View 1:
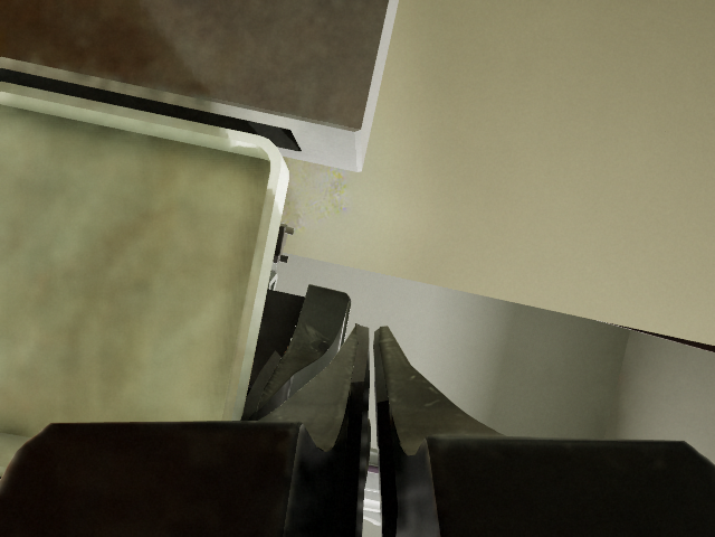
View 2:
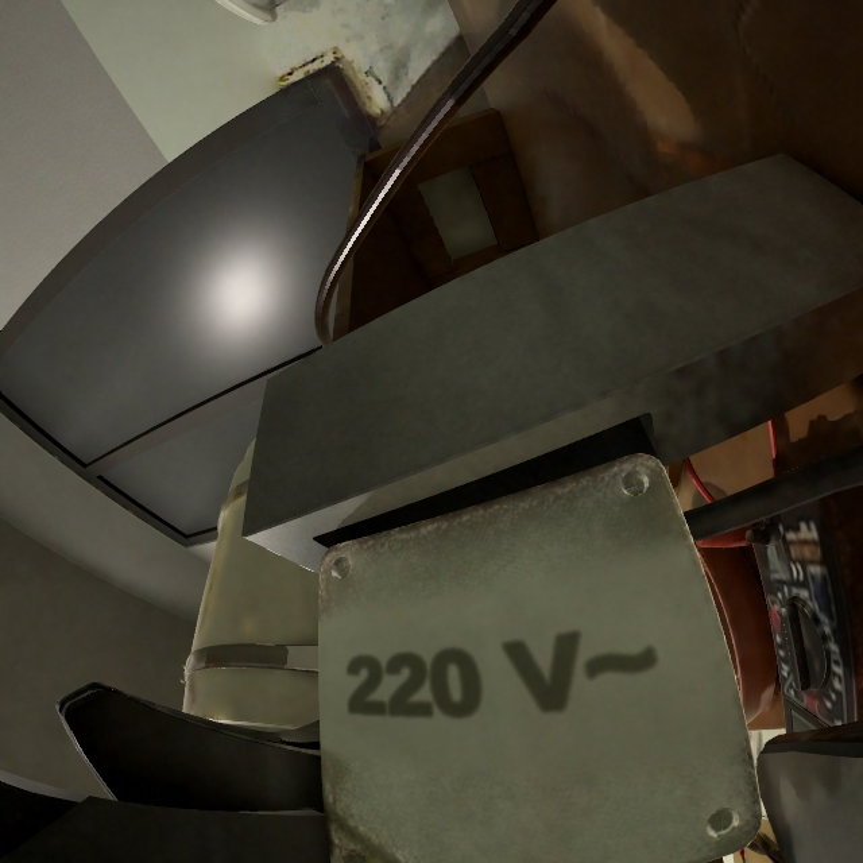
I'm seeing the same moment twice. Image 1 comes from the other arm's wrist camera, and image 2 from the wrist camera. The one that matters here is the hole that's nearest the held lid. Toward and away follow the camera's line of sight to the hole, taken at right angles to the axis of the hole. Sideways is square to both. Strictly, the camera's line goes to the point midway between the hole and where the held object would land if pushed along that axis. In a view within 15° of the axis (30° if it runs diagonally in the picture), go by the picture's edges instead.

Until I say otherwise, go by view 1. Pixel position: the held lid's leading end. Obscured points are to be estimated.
(112, 113)
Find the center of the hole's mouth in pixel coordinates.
(119, 104)
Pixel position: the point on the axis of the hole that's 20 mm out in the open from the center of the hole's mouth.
(101, 190)
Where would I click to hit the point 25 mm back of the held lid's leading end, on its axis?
(90, 223)
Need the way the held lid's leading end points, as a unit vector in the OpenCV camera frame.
[0.19, -0.98, -0.01]
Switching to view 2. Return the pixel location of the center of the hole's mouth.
(478, 501)
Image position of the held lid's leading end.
(483, 517)
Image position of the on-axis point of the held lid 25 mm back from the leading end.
(501, 624)
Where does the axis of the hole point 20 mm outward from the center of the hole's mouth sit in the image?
(494, 585)
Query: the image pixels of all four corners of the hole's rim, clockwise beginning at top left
(309, 538), (651, 410), (656, 454), (352, 561)
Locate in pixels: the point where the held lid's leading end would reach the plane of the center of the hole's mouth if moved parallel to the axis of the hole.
(481, 506)
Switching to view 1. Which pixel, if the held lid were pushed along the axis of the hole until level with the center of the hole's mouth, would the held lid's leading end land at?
(114, 100)
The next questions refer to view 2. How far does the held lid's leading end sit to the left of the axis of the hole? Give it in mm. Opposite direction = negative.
-0.4
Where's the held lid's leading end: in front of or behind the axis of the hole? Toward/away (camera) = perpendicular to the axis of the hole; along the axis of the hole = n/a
Behind
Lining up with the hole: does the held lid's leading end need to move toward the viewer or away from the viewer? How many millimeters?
2.4 mm toward
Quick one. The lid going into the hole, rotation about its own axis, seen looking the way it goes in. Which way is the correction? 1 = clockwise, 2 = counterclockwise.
2
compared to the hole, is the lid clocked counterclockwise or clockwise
clockwise
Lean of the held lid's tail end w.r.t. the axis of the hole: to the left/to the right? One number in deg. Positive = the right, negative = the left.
-1
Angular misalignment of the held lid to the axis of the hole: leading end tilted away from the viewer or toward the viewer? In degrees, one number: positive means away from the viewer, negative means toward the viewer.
0
